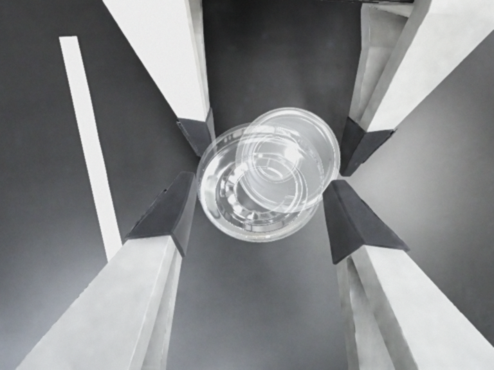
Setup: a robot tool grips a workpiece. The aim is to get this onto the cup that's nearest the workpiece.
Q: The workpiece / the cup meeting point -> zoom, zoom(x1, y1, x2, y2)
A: zoom(110, 50, 400, 340)
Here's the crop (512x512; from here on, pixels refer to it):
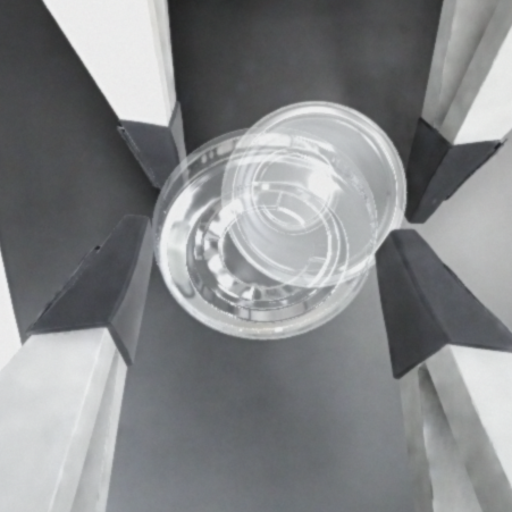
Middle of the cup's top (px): [315, 196]
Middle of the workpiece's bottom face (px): [264, 237]
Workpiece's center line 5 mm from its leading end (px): [265, 249]
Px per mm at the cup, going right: 4.2
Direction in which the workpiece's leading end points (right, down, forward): [-0.02, -0.48, 0.88]
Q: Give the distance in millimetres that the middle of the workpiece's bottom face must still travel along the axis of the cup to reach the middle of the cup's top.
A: Can't tell exactly from nearly end-on: about 11 to 25 mm. A look from the side would help.
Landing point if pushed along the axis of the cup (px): [259, 230]
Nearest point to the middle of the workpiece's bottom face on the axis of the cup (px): [326, 200]
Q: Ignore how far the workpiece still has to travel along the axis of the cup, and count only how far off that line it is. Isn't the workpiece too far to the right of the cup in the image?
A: No
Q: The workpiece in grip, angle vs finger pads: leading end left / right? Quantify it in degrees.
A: 0°
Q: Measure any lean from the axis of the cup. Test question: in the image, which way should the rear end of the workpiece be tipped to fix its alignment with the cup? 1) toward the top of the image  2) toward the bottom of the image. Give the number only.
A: 1
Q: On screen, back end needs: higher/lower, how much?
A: Higher, 21°
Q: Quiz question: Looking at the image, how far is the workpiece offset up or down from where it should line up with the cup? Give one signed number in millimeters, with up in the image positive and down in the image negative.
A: -7.9 mm
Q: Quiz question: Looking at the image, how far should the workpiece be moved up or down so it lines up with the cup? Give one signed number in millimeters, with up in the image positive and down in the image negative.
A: +7.9 mm
